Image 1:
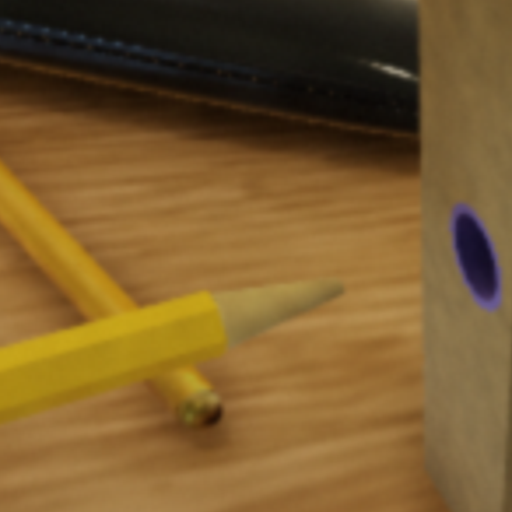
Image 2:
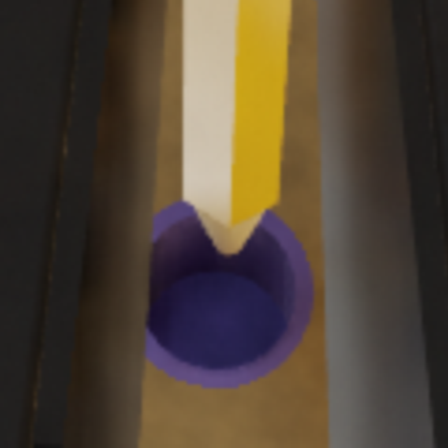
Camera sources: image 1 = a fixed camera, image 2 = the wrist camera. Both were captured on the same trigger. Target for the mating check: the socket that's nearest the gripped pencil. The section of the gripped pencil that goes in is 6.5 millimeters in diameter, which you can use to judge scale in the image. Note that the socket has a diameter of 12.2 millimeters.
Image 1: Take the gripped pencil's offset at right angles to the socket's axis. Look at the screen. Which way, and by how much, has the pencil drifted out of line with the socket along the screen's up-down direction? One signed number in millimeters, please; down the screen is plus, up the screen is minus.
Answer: -1.7 mm
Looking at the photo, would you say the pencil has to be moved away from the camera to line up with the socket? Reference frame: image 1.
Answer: Yes
